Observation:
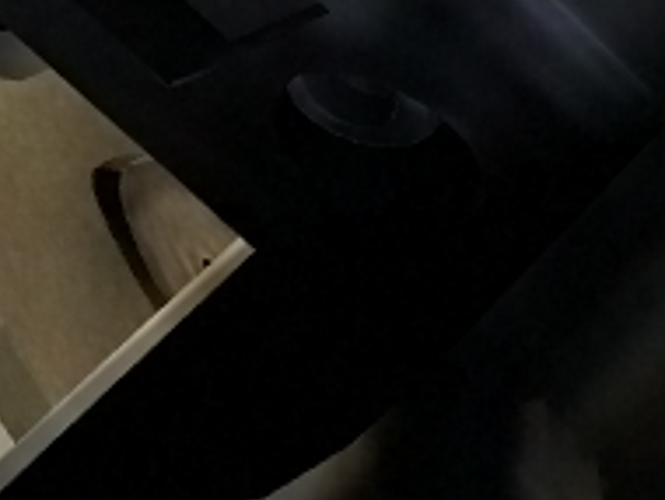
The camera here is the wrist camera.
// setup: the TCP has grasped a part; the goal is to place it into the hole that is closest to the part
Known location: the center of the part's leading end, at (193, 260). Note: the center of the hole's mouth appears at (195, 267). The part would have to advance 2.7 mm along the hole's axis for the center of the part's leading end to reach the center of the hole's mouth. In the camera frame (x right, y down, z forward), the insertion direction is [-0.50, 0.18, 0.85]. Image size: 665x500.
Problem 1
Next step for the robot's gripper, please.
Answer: Tilt the part's back end 3° up in the image and 13° farther from the camera, pivoting on its leading end. Shift the part 1.5 mm farther from the camera. Then guide it straight in.
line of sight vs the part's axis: 16°
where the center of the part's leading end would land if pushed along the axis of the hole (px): (182, 263)
